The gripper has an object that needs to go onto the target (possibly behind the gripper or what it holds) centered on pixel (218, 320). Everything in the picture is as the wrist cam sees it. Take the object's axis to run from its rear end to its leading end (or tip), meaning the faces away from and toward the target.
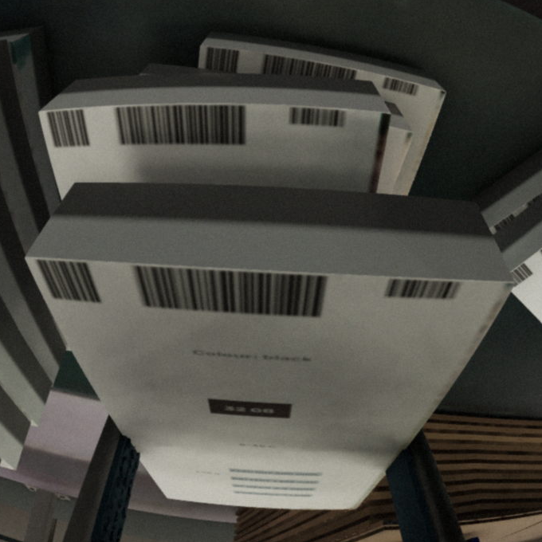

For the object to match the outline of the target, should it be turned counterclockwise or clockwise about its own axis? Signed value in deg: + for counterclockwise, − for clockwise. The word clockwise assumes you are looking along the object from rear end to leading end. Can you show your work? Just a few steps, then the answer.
Across its leading end, its midline runs from [139, 373] to [395, 387]
Matched to the target, that would run from [139, 372] to [394, 387]
So it's rolled about 0°
Answer: 0
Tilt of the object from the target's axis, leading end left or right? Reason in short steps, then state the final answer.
Leading end at [266, 383]
20 mm back along its center line: [263, 438]
If it were straight, that would be at [265, 438]
The difference has a component of 1.9 px left
At about 3.27 px/mm, that's 1.9 / 3.27 = 0.6 mm
Its rear end leans asin(0.6 / 20) = 2° that way, so its leading end points right
Answer: Right
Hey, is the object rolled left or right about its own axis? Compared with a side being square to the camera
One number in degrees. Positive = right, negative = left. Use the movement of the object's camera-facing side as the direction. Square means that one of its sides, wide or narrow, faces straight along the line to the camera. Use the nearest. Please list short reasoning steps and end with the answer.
Across its leading end, its midline runs from [139, 373] to [395, 387]
Square to the camera, that would run from [138, 372] to [394, 388]
So it's rolled about 1° left
Answer: -1
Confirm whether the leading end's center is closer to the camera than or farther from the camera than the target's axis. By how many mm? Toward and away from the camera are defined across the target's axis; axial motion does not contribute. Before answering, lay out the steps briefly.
Leading end at [266, 383], target at [218, 320]
Gap along the axis ≈ 18.6 mm
Pushed straight on, it lands at [267, 339]
Its miss has a component of 15.3 px farther from the camera
Scale that way ≈ 1.75 px/mm
Offset = 15.3 / 1.75 = 8.7 mm
Answer: 8.7 mm farther
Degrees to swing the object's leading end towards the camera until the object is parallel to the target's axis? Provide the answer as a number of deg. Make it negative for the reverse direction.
-1
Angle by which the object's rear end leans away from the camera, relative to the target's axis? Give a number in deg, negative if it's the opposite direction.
1
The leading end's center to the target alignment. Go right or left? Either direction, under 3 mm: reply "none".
Left
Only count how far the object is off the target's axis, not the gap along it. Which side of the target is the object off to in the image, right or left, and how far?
Right, 17.7 mm
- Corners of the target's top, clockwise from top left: [35, 110], [393, 111], [319, 422], [141, 412]
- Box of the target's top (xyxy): [35, 110, 393, 422]
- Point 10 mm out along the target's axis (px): [215, 343]
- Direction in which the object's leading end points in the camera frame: [0.05, -0.68, 0.73]
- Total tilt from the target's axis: 2°
